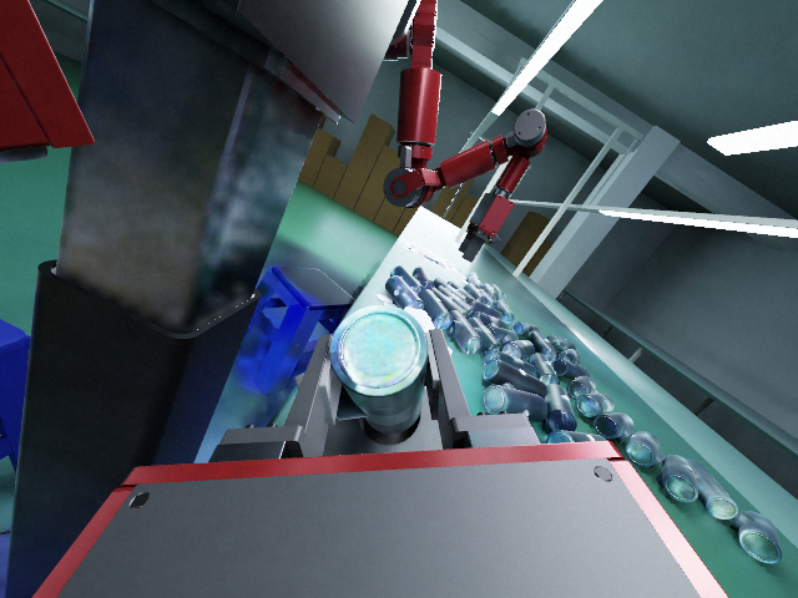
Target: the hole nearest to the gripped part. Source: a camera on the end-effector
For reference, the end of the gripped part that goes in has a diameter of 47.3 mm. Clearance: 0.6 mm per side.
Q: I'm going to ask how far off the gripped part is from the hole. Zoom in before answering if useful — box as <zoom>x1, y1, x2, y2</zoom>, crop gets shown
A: <zoom>280, 300, 490, 510</zoom>
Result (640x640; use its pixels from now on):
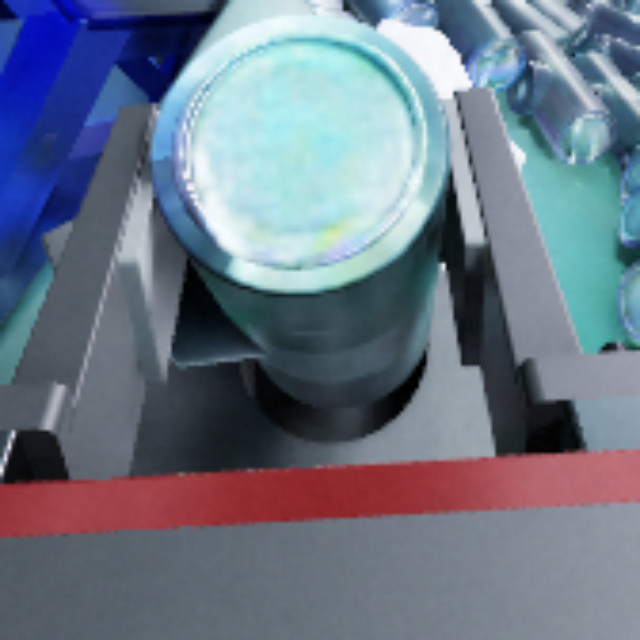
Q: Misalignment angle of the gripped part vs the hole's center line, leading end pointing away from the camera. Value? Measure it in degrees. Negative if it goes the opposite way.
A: 3
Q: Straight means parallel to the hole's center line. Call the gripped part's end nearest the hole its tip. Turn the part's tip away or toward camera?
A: toward
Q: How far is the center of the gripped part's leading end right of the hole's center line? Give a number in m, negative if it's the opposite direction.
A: 0.0034
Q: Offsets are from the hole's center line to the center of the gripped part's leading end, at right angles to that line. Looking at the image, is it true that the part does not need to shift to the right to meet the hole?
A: Yes
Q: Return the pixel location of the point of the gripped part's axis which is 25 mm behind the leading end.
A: (333, 284)
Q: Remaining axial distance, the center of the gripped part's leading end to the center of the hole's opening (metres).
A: Unclear at this size: roughly 0.0000 to 0.0140 m. A closer look would settle it.
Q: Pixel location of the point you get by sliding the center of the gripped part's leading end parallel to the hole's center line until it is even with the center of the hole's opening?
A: (340, 313)
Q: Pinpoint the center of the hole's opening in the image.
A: (333, 339)
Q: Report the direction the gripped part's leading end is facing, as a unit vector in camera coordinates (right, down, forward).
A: [0.04, 0.53, 0.85]
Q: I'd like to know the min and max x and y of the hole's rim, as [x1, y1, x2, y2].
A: [239, 247, 428, 443]
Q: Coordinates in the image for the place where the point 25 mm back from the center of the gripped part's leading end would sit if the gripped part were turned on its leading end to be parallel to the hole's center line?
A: (331, 278)
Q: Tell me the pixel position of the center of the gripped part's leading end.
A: (339, 310)
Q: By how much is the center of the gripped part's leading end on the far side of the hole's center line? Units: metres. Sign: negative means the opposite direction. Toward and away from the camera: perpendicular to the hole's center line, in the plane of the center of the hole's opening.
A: 0.0058
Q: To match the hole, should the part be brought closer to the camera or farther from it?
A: Closer
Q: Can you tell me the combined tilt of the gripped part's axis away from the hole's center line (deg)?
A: 3
